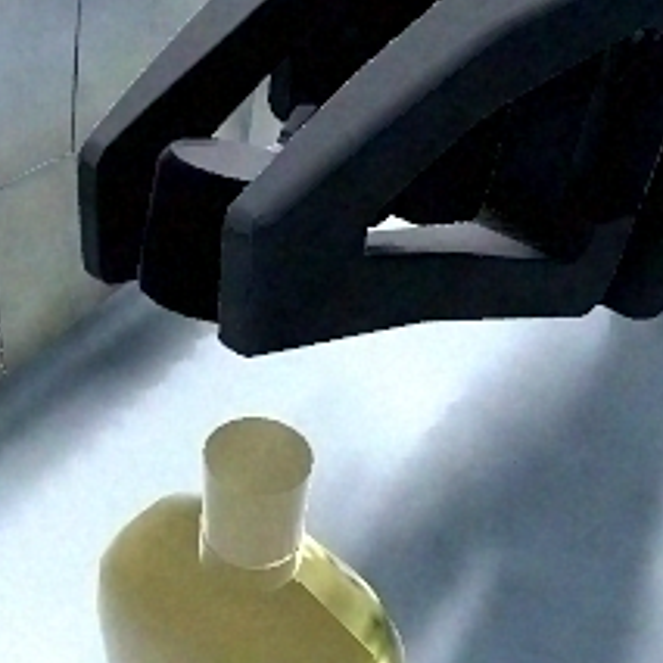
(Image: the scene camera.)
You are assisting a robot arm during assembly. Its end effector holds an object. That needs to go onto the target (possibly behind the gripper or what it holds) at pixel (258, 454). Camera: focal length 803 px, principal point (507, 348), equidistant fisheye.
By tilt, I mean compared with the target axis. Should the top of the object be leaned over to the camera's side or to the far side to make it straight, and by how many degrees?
To the camera's side, 8.8 degrees.

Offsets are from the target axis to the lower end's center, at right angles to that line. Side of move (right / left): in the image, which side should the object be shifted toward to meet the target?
Right

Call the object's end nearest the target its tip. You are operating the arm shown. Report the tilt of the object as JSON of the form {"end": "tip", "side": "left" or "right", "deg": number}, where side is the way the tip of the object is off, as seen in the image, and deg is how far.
{"end": "tip", "side": "left", "deg": 6.0}

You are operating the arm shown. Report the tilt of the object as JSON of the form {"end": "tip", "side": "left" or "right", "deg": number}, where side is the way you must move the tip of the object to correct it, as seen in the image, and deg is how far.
{"end": "tip", "side": "right", "deg": 6.0}

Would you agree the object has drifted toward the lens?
No
